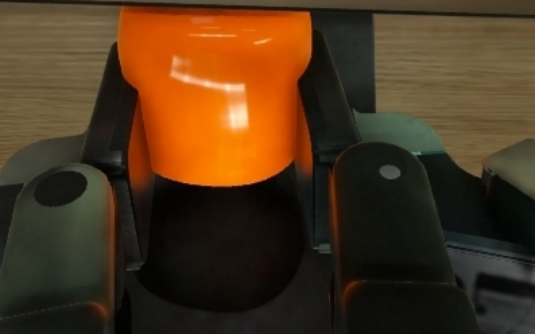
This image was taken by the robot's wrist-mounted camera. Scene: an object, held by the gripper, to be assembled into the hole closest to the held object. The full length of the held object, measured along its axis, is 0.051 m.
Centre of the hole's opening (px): [218, 224]
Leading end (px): [222, 132]
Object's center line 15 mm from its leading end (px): [216, 68]
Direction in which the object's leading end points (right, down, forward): [0.05, 0.86, 0.50]
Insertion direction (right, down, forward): [0.03, 0.75, 0.66]
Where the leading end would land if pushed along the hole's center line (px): [227, 190]

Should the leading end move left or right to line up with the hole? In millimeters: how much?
3 mm left

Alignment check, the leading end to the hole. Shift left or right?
Left

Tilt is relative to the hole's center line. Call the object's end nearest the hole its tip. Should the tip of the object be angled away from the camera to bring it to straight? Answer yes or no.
yes

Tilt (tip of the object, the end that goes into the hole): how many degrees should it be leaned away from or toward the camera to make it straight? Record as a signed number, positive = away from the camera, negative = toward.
12°

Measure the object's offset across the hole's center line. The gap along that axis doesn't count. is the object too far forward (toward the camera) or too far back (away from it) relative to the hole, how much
too far back, 8 mm

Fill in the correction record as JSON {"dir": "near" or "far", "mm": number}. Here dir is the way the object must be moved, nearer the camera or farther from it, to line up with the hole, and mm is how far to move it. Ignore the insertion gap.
{"dir": "near", "mm": 8}
